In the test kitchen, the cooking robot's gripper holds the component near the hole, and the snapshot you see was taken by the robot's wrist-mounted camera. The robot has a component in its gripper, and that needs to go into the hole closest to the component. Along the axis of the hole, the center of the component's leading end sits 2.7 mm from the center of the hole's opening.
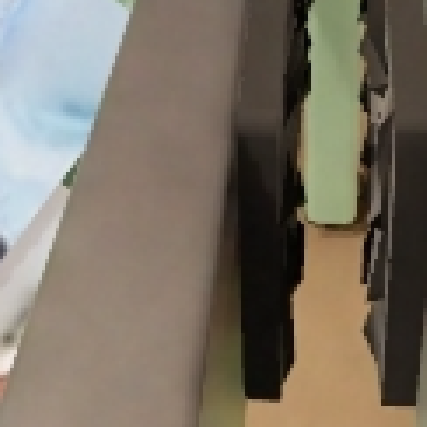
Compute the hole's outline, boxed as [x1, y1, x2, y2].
[303, 168, 366, 226]

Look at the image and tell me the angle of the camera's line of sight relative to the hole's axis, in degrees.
30°

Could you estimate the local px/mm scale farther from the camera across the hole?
7.4

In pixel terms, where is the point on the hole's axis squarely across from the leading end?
[333, 185]

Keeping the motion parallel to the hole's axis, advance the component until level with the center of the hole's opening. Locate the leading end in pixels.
[332, 216]

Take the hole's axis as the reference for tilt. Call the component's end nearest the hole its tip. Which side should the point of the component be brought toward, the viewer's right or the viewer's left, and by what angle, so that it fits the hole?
The viewer's right, 5°

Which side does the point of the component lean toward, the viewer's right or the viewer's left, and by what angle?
The viewer's left, 5°

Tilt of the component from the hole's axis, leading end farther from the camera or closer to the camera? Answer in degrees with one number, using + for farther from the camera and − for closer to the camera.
-2

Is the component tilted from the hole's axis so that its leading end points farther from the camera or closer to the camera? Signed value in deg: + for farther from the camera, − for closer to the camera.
-2

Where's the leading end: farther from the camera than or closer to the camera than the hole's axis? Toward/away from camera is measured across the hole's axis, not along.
Closer

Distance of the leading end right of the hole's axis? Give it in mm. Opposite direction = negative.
-0.7

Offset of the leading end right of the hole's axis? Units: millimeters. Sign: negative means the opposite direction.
-0.7
